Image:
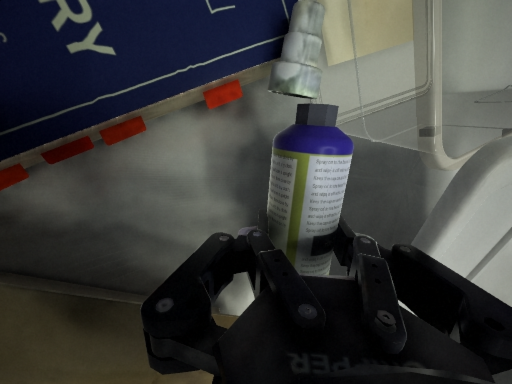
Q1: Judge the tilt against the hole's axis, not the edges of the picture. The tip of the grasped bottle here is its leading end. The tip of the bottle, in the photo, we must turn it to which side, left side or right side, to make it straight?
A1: right

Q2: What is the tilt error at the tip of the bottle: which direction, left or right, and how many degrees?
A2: Left, 6°

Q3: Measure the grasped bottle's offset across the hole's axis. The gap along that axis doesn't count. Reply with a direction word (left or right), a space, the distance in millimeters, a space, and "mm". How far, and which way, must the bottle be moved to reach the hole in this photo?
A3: left 16.6 mm

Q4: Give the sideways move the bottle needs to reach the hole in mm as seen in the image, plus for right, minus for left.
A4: -16.6 mm

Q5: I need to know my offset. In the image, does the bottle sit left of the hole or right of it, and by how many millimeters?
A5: Right of it, 16.6 mm

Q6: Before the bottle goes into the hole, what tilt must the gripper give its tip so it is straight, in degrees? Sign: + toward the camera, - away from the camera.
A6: +4°

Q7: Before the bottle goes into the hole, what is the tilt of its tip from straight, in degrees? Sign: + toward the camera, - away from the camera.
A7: -4°
